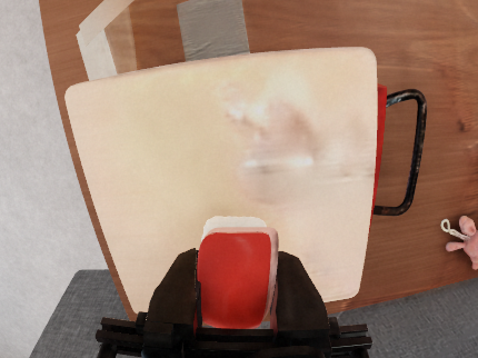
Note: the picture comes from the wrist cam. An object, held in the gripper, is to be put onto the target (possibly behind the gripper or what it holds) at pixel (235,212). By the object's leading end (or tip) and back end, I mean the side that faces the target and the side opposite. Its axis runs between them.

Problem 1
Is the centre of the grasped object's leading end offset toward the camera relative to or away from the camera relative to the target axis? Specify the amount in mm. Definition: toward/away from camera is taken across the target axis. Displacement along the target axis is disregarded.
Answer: Away, 9 mm
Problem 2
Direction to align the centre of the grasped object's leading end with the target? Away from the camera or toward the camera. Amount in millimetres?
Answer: Toward, 9 mm
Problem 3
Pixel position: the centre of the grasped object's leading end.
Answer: (234, 257)
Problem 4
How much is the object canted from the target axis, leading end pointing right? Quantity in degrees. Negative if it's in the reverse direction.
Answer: 2
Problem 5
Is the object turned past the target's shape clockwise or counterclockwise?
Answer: clockwise
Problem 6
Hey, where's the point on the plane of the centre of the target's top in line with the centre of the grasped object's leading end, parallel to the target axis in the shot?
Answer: (233, 226)
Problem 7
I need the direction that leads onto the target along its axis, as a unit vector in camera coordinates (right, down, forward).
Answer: [0.05, -0.41, 0.91]
